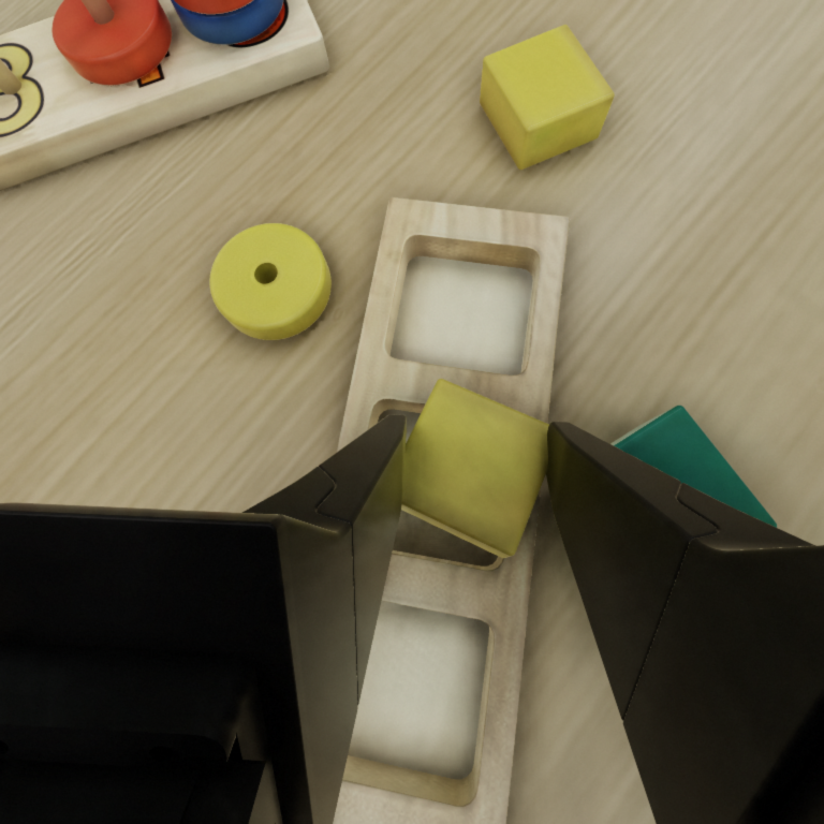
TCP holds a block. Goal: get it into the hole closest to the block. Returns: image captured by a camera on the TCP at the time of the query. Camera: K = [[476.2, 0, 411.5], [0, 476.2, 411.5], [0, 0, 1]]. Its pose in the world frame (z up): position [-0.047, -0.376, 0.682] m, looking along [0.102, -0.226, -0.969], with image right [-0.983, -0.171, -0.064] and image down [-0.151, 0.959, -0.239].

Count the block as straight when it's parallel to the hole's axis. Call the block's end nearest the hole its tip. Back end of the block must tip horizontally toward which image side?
Left

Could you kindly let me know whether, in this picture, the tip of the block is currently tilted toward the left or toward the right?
The tip is tilted toward the left.

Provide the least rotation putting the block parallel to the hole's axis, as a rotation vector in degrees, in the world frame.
[-7, 2, 0]

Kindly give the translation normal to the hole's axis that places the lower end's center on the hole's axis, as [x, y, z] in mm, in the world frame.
[8.1, 3.1, 0.0]

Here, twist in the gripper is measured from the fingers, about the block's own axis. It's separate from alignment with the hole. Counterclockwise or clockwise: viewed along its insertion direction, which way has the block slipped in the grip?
It has slipped clockwise in the grip.

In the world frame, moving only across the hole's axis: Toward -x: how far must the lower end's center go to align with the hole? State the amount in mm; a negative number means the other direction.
-8.1

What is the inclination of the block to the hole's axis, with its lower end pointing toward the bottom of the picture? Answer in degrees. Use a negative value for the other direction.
6

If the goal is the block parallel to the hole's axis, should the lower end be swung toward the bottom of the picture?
no

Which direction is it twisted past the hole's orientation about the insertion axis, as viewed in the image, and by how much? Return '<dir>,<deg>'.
clockwise,15

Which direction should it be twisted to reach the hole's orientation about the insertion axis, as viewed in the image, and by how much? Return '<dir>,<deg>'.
counterclockwise,15
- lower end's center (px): [469, 471]
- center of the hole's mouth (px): [435, 480]
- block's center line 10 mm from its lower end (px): [473, 461]
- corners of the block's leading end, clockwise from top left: [436, 392], [551, 442], [505, 560], [383, 501]
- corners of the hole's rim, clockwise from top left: [374, 396], [521, 418], [502, 574], [344, 544]
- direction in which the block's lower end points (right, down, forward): [0.00, 0.34, 0.94]

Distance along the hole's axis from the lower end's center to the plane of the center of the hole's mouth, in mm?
Can't tell exactly from nearly end-on: about 0 to 8 mm. A side view would settle it.
